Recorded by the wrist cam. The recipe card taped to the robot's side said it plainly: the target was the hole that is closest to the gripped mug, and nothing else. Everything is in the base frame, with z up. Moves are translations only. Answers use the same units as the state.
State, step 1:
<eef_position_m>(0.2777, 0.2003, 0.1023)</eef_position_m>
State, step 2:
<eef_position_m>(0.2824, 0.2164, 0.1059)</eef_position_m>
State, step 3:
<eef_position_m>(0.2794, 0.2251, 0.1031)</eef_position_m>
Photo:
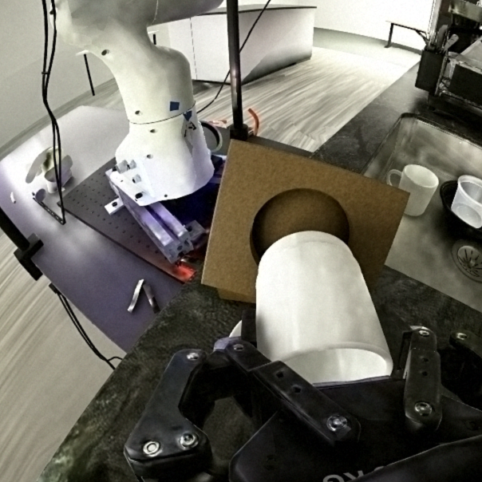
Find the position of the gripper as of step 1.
(0.2777, 0.2003, 0.1023)
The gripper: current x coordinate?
0.2794
